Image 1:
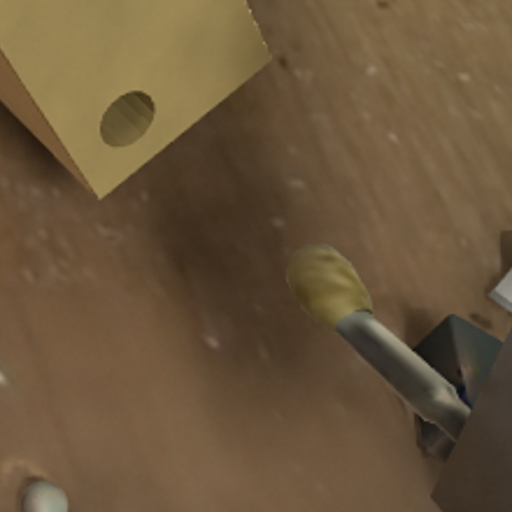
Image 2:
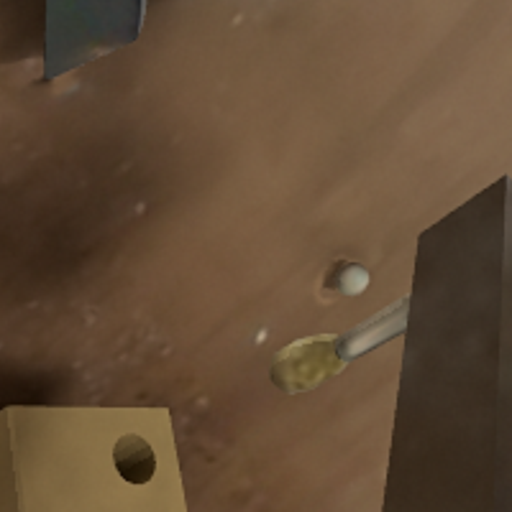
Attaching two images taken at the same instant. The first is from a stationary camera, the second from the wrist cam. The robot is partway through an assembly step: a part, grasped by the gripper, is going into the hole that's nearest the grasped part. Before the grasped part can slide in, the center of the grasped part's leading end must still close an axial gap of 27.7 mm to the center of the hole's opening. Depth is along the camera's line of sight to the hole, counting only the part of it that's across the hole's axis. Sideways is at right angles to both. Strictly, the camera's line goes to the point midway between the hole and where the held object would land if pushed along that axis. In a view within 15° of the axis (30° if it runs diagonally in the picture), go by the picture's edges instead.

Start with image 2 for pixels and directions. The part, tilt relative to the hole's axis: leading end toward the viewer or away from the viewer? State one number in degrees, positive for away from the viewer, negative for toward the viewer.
-0.2
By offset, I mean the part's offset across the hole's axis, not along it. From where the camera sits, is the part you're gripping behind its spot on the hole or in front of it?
In front
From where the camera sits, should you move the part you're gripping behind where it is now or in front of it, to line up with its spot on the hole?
Behind
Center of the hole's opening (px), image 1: [127, 119]
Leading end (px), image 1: [297, 257]
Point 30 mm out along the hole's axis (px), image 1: [303, 285]
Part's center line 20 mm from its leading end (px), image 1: [440, 391]
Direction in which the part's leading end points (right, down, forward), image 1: [-0.56, -0.55, 0.62]
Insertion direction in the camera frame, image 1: [-0.56, -0.55, 0.62]
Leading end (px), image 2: [277, 379]
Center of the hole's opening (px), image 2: [134, 459]
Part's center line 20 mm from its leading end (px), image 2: [400, 307]
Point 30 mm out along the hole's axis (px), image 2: [297, 365]
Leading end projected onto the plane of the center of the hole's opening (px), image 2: [126, 465]
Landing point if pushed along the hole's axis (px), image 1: [135, 106]
